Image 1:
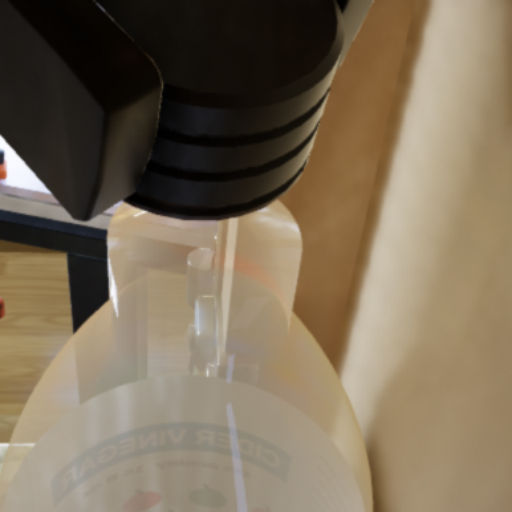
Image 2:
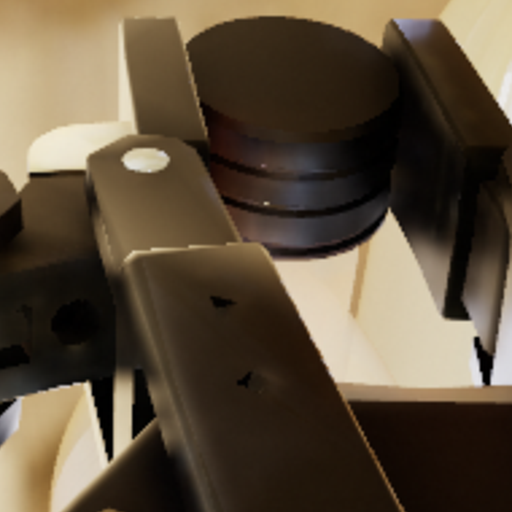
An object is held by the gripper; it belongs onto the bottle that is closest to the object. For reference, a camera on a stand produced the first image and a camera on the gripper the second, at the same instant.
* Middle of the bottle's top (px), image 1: x=206, y=238
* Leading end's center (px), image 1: x=189, y=124
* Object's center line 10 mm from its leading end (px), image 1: x=199, y=62
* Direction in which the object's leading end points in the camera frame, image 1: [-0.22, 0.57, 0.79]
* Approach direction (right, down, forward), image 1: [-0.13, 0.66, 0.74]
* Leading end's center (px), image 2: x=275, y=189
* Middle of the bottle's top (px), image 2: x=269, y=239
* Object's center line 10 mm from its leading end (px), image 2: x=281, y=127
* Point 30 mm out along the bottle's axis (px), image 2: x=287, y=80
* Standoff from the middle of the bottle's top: 15 mm
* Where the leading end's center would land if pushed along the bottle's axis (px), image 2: x=266, y=265
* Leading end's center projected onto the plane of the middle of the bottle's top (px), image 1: x=185, y=214
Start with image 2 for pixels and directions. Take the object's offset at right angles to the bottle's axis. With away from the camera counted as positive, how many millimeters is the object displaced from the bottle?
-5 mm
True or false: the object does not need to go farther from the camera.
False
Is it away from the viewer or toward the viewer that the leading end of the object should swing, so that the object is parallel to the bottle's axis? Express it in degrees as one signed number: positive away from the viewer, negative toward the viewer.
8
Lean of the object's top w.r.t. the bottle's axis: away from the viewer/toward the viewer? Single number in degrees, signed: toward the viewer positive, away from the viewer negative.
-8
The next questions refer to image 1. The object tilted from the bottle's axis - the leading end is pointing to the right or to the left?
Left
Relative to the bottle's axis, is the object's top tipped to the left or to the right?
Right
